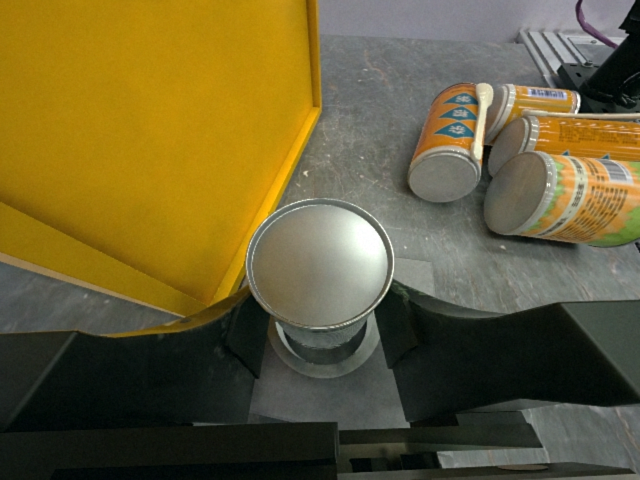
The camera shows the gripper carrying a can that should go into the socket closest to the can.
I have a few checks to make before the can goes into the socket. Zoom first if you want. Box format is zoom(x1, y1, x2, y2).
zoom(180, 220, 380, 420)
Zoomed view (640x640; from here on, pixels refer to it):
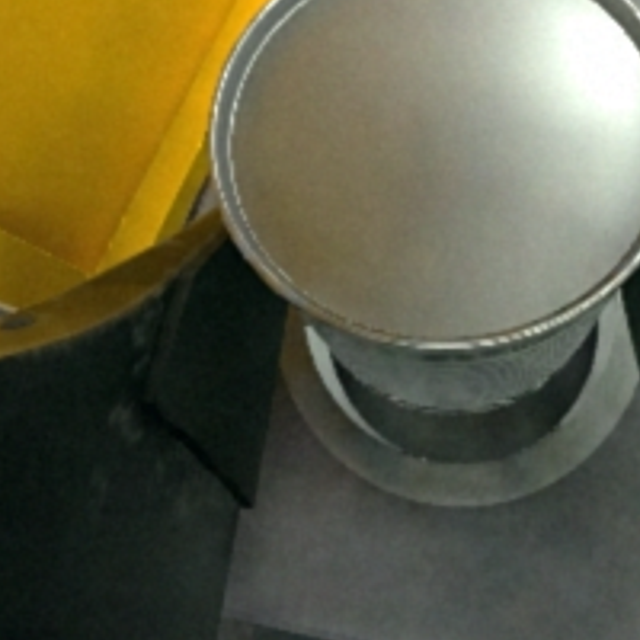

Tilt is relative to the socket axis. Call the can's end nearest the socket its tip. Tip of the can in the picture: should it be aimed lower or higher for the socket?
higher

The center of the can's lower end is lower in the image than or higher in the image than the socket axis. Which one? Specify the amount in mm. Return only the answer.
higher, 6 mm

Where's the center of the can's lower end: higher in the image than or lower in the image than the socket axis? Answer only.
higher

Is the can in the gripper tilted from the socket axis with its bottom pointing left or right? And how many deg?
left, 0.6°

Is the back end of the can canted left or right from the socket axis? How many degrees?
right, 0.6°

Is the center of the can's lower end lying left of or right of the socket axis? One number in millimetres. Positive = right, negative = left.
-1

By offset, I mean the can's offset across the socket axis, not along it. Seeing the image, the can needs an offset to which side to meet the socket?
The right

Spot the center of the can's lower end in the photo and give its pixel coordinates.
(453, 247)

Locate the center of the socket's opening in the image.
(459, 283)

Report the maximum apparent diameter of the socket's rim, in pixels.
324 px

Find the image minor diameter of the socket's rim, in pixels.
312 px

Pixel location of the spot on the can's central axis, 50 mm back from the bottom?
(448, 146)

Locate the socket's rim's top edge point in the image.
(458, 140)

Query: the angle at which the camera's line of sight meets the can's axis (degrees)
18.3°

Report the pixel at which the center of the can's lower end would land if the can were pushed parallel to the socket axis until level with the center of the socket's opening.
(454, 257)

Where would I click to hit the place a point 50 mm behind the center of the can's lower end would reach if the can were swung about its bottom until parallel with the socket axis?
(444, 158)

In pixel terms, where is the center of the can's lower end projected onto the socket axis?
(459, 274)
